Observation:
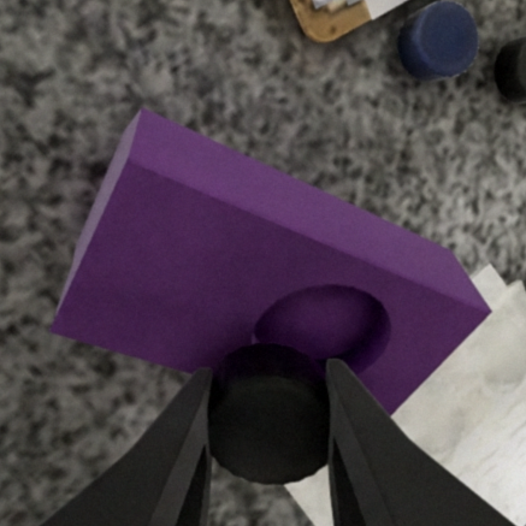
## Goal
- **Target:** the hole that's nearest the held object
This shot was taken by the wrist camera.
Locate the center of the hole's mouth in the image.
(322, 338)
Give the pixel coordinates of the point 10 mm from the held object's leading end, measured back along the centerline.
(269, 425)
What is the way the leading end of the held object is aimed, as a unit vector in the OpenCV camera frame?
[0.00, -0.34, 0.94]
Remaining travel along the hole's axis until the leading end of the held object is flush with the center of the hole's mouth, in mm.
8 mm
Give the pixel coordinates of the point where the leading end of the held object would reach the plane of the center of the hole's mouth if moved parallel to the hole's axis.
(265, 366)
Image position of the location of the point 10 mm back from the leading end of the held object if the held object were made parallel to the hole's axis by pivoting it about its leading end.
(273, 433)
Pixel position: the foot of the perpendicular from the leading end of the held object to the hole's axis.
(329, 364)
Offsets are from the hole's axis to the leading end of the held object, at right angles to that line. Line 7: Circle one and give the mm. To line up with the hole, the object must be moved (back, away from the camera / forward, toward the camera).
Forward, toward the camera, 5 mm
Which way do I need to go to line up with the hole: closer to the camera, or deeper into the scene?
Closer to the camera.
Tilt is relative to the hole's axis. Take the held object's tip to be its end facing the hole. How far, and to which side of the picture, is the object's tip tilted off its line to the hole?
3° to the right
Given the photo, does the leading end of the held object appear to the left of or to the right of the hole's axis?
left
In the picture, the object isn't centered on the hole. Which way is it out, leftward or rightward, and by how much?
Leftward, 14 mm
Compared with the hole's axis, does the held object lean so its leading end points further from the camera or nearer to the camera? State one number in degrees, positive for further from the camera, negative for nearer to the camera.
14
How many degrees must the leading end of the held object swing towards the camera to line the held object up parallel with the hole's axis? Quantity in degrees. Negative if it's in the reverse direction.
14
